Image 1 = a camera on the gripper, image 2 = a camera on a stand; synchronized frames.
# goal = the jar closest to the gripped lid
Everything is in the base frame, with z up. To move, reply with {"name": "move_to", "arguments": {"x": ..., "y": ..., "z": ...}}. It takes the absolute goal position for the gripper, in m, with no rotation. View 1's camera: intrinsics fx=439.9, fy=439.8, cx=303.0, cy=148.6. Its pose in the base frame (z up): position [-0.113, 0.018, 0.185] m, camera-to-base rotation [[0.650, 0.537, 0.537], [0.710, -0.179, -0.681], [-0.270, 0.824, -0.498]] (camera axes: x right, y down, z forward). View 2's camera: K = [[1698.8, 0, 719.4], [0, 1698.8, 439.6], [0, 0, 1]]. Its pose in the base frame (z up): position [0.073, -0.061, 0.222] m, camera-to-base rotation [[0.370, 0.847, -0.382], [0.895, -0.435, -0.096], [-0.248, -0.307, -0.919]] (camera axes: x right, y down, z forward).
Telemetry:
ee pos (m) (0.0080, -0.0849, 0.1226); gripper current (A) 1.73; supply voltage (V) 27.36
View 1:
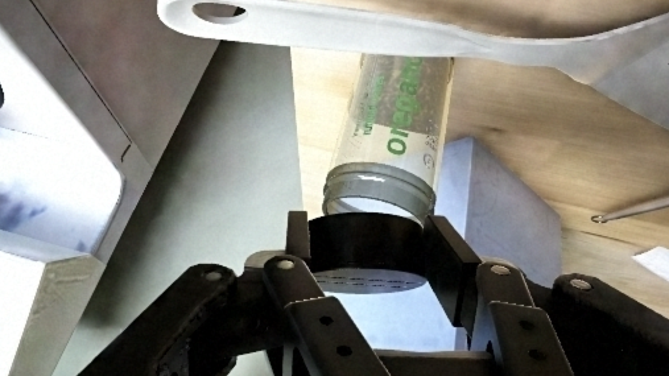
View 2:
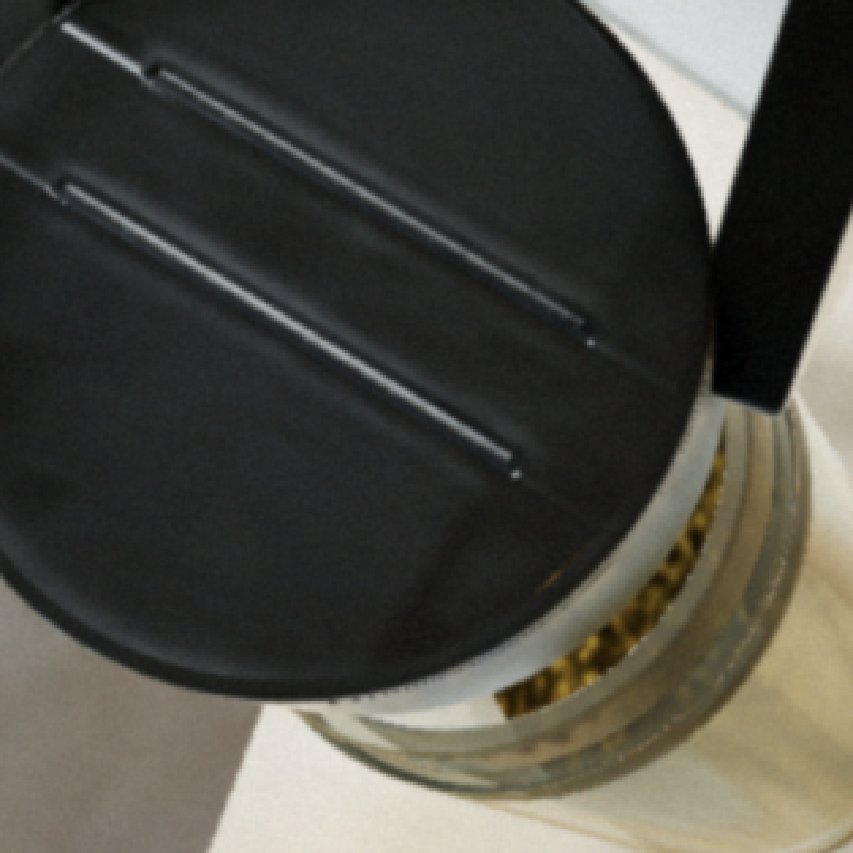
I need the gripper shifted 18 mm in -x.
{"name": "move_to", "arguments": {"x": -0.0100, "y": -0.0849, "z": 0.1226}}

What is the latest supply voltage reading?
27.36 V

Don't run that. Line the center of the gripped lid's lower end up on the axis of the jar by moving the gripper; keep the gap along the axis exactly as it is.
{"name": "move_to", "arguments": {"x": 0.0136, "y": -0.0838, "z": 0.1226}}
